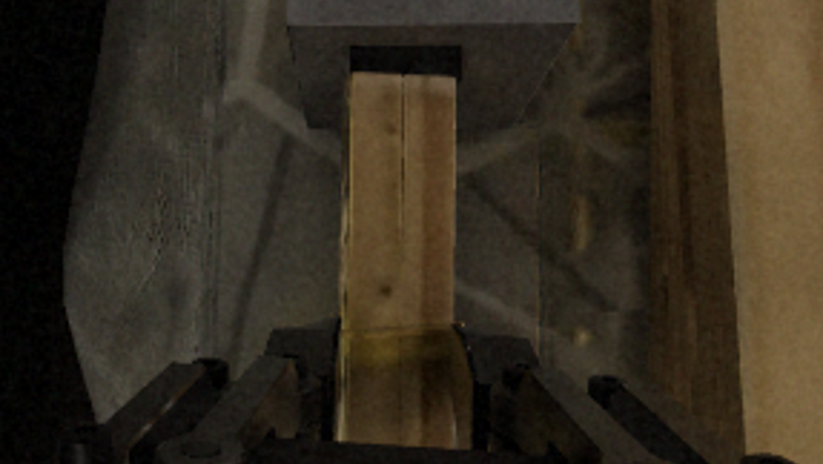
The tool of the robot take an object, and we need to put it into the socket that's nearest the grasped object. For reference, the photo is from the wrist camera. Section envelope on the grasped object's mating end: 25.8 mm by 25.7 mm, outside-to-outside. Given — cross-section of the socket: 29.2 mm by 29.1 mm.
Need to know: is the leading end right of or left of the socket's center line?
Left
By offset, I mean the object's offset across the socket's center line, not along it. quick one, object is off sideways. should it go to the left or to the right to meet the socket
to the right
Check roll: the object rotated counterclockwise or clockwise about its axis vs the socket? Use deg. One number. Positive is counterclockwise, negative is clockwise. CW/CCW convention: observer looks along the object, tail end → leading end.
-8.4
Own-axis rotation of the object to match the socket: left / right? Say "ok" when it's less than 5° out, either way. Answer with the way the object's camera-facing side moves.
Left
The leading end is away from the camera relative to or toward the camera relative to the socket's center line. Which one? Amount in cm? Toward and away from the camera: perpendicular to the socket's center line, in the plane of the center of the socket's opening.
Unclear from this view: somewhere between 0.50 cm toward and 0.60 cm away. A closer look or another angle would help.
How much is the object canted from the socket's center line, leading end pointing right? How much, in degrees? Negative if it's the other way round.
+1.9
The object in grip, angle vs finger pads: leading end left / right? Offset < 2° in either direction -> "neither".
neither
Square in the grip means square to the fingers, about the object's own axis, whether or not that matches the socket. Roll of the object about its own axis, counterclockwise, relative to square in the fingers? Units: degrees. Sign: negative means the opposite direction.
-8.8
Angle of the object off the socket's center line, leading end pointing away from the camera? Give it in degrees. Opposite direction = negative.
-4.4
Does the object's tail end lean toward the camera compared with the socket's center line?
No
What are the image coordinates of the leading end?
(398, 84)
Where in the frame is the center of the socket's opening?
(404, 64)
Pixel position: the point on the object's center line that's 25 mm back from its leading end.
(396, 192)
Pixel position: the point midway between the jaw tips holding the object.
(394, 330)
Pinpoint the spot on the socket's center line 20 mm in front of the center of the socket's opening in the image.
(406, 150)
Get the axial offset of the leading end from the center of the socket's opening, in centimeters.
0.35
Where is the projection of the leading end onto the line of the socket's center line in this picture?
(405, 79)
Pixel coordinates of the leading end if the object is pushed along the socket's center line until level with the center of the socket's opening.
(397, 69)
